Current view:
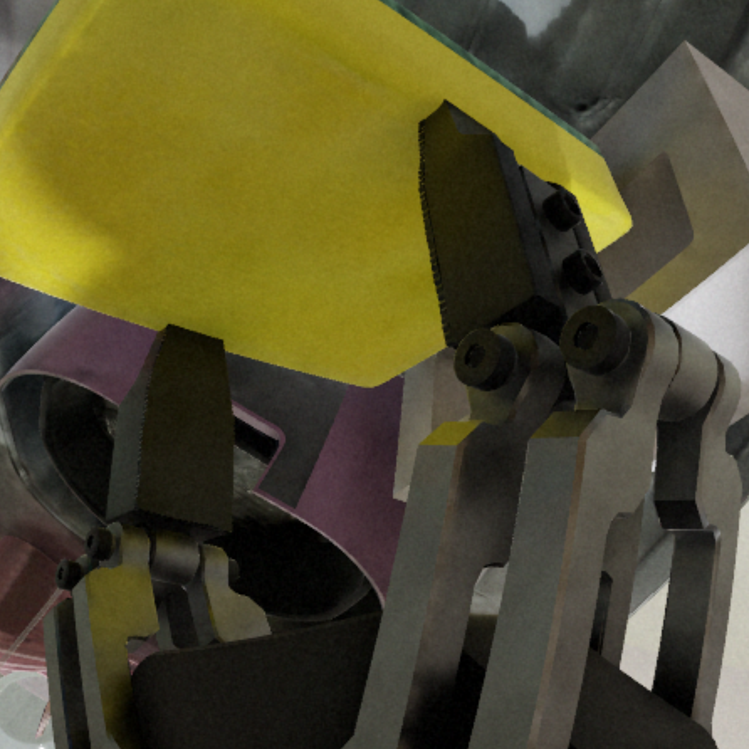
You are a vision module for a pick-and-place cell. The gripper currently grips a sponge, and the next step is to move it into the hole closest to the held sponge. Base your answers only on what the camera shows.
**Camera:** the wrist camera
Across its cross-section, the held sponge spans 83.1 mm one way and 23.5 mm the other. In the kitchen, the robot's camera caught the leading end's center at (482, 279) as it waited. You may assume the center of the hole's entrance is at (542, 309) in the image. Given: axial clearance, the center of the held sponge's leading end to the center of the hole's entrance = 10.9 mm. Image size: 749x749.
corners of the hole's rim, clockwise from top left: (435, 353), (665, 148), (696, 239), (430, 440)
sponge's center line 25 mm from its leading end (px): (412, 251)
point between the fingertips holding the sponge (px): (303, 174)
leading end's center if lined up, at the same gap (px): (506, 291)
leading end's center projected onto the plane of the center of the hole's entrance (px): (517, 297)

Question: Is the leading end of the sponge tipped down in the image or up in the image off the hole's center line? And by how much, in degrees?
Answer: 3° up

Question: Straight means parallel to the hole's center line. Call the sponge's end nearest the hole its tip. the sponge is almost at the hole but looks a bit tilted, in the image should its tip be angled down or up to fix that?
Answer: its tip should be angled down.

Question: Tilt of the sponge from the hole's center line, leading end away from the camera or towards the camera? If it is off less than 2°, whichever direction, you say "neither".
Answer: away

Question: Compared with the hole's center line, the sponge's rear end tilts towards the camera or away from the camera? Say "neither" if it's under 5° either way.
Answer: towards

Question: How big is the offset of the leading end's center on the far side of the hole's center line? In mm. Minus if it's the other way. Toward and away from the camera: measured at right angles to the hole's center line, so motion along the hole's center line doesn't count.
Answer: 13.6

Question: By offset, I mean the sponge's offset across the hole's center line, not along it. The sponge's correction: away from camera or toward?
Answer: Toward the camera.
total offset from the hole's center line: 13.6 mm
